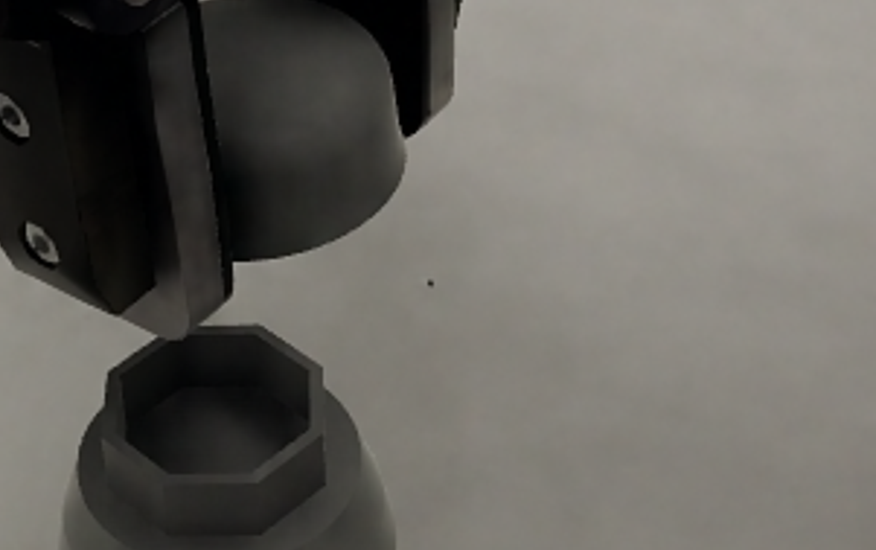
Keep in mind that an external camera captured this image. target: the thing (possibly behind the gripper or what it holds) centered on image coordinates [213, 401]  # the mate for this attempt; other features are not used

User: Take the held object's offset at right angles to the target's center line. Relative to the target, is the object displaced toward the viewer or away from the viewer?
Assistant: Away from the viewer
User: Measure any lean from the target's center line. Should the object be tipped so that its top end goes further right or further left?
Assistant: right
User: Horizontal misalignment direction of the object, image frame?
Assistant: right
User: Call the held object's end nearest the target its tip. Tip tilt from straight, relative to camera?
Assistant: 2° toward the camera.
